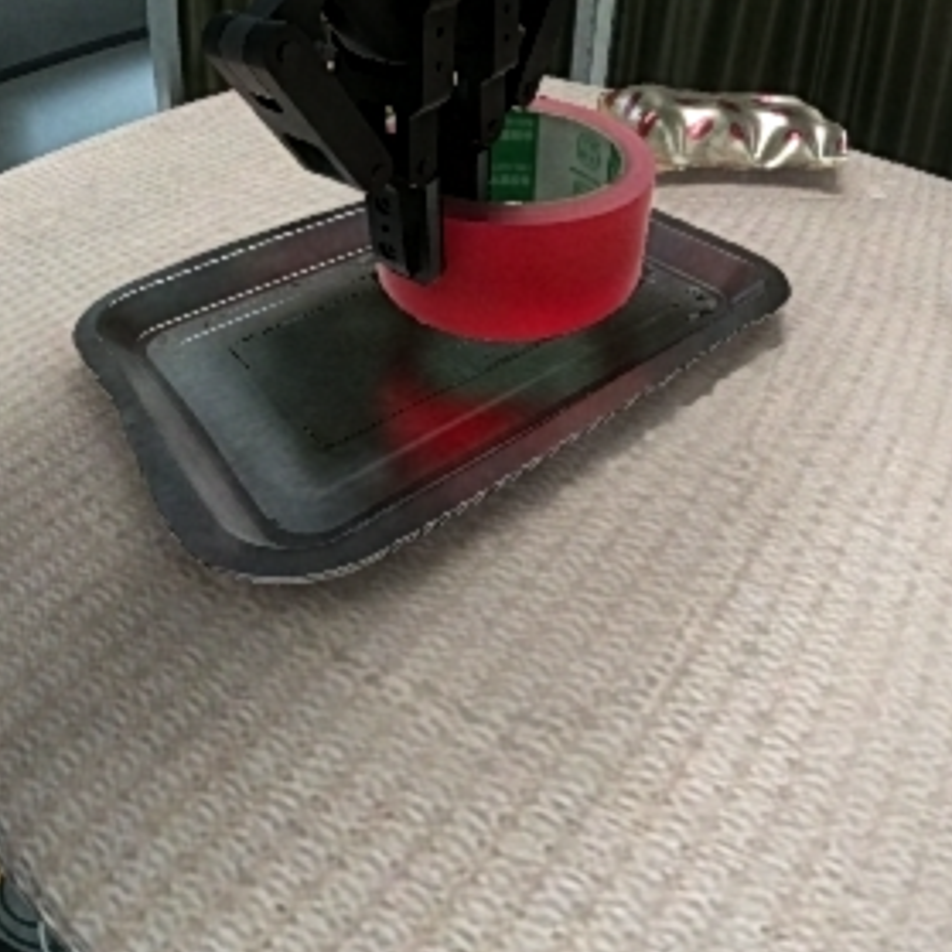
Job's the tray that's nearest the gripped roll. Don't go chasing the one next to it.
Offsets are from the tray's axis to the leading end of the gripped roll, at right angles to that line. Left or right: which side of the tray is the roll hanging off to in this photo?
right

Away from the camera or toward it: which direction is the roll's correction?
Toward the camera.

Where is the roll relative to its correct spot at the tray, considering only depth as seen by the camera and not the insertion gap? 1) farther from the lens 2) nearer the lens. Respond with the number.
1

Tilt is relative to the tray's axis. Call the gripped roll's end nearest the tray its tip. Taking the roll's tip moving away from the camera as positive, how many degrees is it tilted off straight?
9°

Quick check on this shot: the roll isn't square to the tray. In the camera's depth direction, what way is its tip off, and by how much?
Away from the camera, 9°
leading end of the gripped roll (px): x=509, y=253
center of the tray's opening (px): x=439, y=289
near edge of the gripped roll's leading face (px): x=515, y=341
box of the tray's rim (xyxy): [86, 165, 788, 579]
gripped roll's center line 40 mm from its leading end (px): x=512, y=160
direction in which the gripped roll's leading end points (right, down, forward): [-0.12, 0.72, 0.69]
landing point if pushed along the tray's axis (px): x=508, y=277
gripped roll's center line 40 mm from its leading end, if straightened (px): x=512, y=153
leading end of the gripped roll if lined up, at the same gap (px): x=438, y=264
